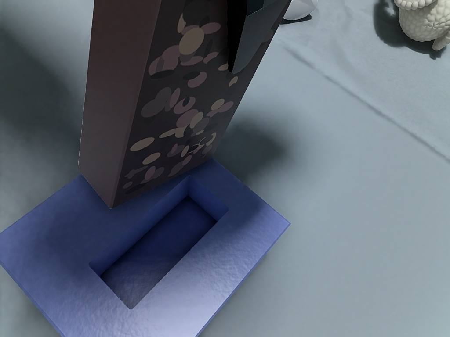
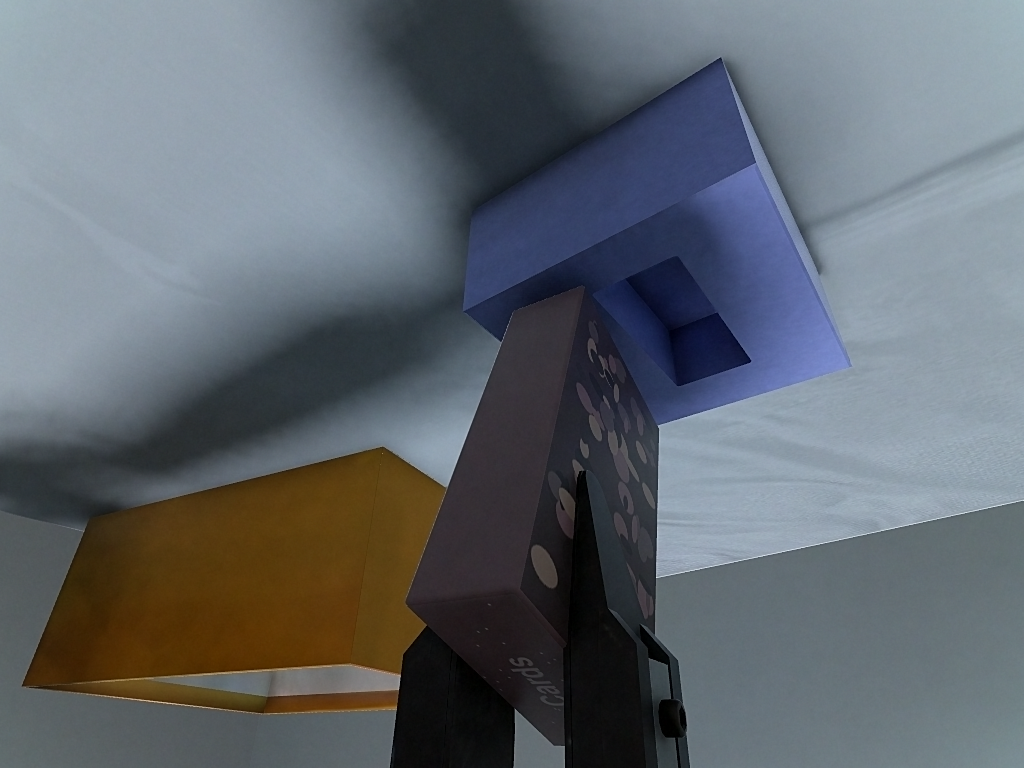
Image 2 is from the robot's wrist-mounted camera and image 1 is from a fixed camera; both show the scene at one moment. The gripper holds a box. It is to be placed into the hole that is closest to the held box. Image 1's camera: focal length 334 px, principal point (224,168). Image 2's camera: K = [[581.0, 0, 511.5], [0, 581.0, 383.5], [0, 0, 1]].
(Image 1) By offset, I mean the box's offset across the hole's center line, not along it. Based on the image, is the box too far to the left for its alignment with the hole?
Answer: Yes

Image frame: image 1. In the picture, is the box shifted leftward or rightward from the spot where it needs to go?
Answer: It's shifted leftward.

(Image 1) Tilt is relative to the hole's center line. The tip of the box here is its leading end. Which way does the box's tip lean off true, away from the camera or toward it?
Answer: Toward

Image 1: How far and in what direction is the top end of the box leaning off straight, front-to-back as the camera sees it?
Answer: 11° away from the camera

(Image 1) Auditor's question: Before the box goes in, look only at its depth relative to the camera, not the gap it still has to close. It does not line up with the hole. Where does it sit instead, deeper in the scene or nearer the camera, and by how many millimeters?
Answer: Deeper in the scene, 27.1 mm

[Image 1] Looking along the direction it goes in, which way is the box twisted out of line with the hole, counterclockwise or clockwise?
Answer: It's twisted 6° clockwise out of line.

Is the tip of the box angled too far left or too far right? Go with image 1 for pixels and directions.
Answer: Too far left

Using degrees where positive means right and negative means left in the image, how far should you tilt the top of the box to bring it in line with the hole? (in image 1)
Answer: -16°

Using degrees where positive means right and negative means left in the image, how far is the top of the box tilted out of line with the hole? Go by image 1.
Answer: 16°
